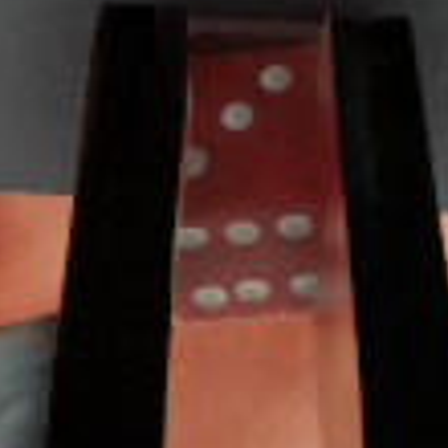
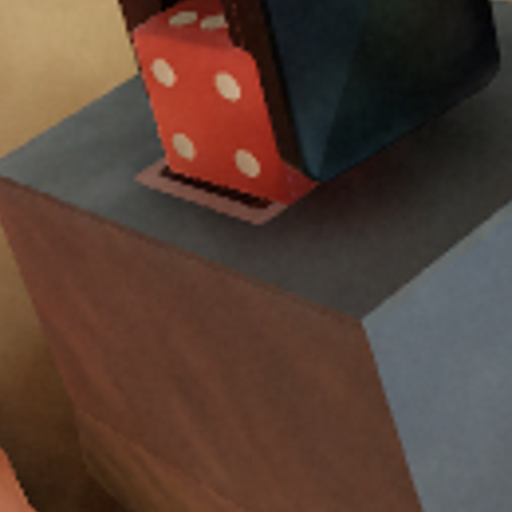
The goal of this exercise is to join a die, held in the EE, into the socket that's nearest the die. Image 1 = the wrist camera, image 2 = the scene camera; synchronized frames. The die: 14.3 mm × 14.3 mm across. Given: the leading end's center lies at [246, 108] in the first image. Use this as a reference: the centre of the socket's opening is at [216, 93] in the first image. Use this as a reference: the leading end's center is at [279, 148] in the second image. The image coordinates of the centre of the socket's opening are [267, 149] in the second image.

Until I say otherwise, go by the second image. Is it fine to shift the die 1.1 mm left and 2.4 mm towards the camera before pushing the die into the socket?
No. That move goes the wrong way. Swing the die's rear end 3 degrees left and 3 degrees away from the camera, pivoting on its leading end. Twist it 7 degrees clockwise, as seen from its rear end. Move the die 1.1 mm left and 2.4 mm away from the camera. Then push it straight in.
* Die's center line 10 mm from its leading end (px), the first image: [248, 214]
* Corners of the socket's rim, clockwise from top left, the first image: [122, 29], [304, 36], [305, 155], [133, 147]
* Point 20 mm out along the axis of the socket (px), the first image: [194, 321]
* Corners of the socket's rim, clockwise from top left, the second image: [154, 174], [271, 96], [384, 123], [261, 210]
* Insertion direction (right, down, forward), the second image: [0.32, 0.90, 0.30]
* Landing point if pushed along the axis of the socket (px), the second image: [282, 158]
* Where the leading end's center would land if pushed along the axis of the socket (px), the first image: [247, 99]

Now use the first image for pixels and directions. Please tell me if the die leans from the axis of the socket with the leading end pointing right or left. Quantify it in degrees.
Left, 5 degrees
